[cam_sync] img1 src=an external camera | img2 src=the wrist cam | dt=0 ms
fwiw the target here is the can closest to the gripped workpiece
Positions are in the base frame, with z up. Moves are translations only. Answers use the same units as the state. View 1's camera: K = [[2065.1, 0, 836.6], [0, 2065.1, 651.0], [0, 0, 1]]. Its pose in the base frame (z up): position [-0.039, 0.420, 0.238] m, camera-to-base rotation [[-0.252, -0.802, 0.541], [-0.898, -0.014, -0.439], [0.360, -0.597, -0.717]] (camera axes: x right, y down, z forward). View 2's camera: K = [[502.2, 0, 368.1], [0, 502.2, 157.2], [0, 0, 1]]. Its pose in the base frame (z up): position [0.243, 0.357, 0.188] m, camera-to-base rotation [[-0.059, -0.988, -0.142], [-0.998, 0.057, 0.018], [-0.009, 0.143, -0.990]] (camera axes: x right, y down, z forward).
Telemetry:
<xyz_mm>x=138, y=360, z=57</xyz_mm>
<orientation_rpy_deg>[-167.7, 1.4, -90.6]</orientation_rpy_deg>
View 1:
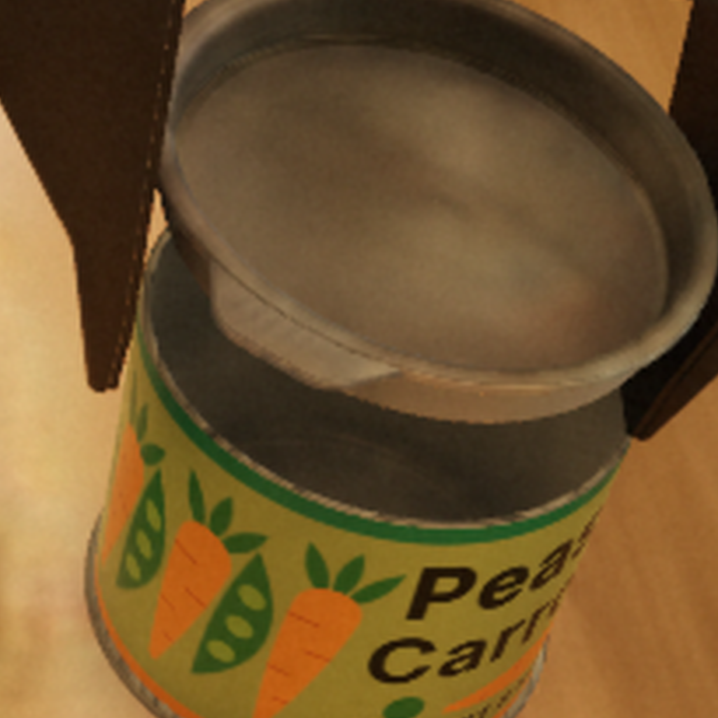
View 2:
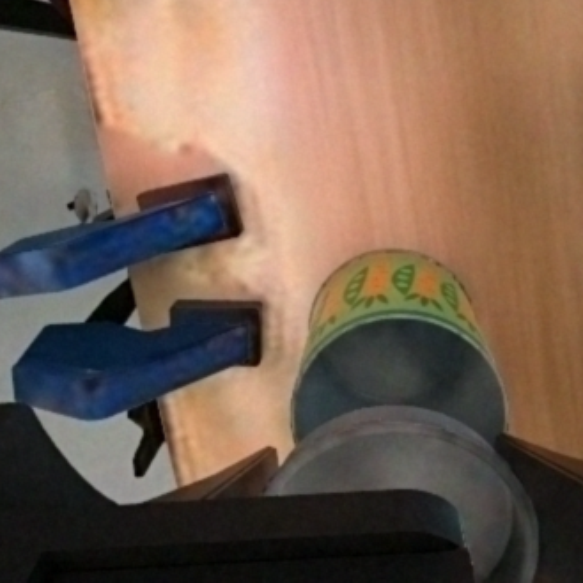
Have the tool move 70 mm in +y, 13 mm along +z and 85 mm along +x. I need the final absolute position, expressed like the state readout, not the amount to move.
x=223, y=430, z=70
